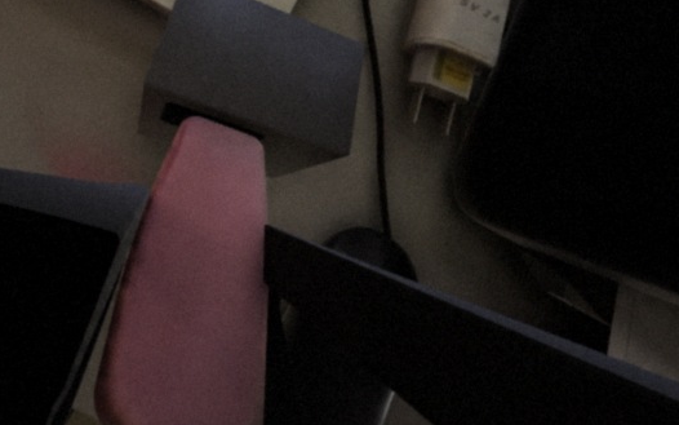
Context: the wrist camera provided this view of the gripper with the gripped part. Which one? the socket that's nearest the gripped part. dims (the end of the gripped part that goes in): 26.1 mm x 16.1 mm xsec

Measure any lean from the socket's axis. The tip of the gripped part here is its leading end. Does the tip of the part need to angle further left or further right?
Further right

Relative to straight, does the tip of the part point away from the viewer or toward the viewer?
away

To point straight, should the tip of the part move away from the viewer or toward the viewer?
toward

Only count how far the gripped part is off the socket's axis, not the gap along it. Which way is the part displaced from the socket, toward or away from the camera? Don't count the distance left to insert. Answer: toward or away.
toward

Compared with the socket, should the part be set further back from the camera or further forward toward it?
Further back

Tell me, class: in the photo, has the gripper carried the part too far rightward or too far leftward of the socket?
It has carried it too far rightward.
